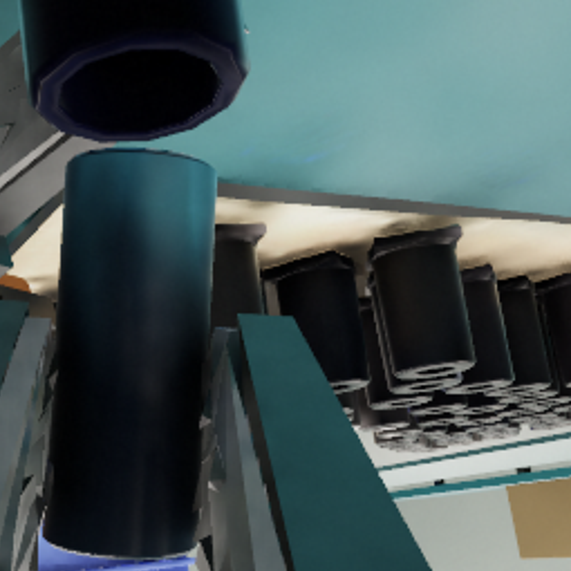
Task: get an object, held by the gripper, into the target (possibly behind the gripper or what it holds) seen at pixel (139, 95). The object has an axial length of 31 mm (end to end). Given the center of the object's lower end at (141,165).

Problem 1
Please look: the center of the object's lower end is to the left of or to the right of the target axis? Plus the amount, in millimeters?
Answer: 0 mm
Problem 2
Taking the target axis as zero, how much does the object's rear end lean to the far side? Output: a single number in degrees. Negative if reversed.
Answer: 10
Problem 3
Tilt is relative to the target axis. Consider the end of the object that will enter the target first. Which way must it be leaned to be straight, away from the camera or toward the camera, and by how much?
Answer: Away from the camera, 10°
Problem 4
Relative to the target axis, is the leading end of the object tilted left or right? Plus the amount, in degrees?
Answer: Right, 10°
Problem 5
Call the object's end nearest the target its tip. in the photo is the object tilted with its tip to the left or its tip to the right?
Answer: right
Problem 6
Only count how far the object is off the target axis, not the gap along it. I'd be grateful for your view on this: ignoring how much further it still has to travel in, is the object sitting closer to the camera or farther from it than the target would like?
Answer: closer
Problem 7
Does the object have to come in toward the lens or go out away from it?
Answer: out
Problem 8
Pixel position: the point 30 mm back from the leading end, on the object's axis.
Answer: (120,531)
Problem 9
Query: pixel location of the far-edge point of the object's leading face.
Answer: (146,182)
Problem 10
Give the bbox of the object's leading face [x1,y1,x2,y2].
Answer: [65, 145, 217, 182]
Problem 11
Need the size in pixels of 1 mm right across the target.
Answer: 11.6
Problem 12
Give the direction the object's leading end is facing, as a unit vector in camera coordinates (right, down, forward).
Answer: [0.06, -1.00, 0.06]
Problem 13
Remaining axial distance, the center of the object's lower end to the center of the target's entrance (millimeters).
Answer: 7 mm
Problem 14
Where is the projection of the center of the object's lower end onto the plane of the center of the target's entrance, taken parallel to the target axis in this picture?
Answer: (133,90)
